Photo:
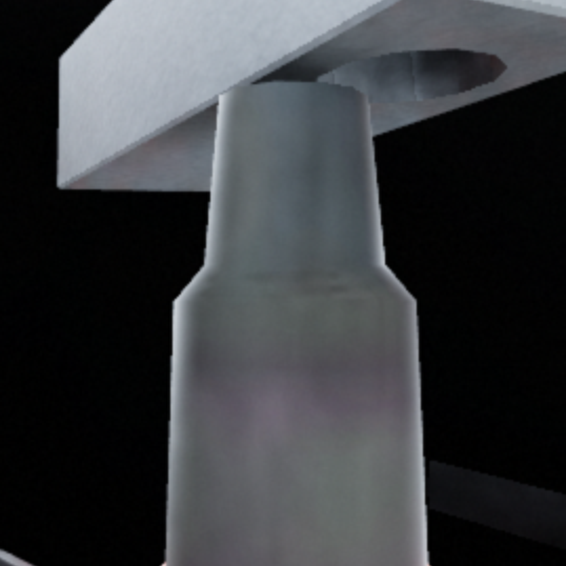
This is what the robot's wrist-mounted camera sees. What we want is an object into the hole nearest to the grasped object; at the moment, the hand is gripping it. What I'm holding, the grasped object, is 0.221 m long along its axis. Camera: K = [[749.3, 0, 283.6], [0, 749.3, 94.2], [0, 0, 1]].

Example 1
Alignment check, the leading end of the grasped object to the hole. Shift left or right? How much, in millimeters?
11.1 mm right
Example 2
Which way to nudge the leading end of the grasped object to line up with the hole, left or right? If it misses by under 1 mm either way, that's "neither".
Right
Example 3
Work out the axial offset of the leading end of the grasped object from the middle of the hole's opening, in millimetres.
2.4
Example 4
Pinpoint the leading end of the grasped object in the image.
(293,100)
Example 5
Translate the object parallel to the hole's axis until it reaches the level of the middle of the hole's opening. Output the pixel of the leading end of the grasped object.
(291,76)
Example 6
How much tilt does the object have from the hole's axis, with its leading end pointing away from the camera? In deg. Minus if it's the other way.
0
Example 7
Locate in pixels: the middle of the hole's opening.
(408,79)
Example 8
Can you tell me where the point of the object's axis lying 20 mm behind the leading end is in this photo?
(294,324)
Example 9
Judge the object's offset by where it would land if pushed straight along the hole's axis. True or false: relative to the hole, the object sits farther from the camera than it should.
False
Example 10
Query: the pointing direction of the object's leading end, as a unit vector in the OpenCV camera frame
[0.00, -0.97, 0.25]
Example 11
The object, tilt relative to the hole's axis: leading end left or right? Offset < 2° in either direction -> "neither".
Right
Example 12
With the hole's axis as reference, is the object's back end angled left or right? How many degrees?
3° left
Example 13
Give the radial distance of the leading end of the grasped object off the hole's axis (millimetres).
12.1
